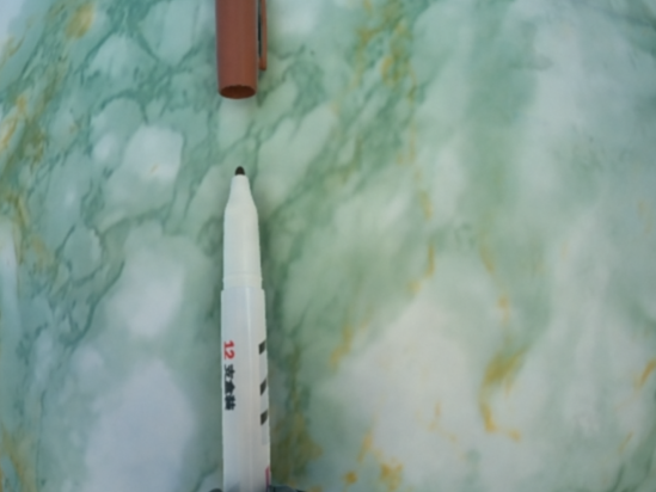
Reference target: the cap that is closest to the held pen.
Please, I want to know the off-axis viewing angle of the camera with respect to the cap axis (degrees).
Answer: 67

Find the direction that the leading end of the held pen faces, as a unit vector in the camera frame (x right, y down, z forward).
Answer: [-0.02, -0.96, 0.27]

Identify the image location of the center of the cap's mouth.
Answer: (237, 92)

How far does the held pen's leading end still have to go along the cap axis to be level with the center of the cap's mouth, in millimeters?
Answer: 20.8 mm

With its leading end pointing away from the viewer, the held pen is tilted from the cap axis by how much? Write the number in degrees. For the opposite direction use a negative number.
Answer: 15

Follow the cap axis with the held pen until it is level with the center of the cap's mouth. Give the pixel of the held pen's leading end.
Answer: (238, 91)

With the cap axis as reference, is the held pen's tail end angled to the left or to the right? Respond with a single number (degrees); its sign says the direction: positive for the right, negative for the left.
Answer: 0

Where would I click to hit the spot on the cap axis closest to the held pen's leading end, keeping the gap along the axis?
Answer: (239, 166)

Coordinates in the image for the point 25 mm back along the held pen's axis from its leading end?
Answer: (241, 259)

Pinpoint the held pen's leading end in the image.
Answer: (239, 166)
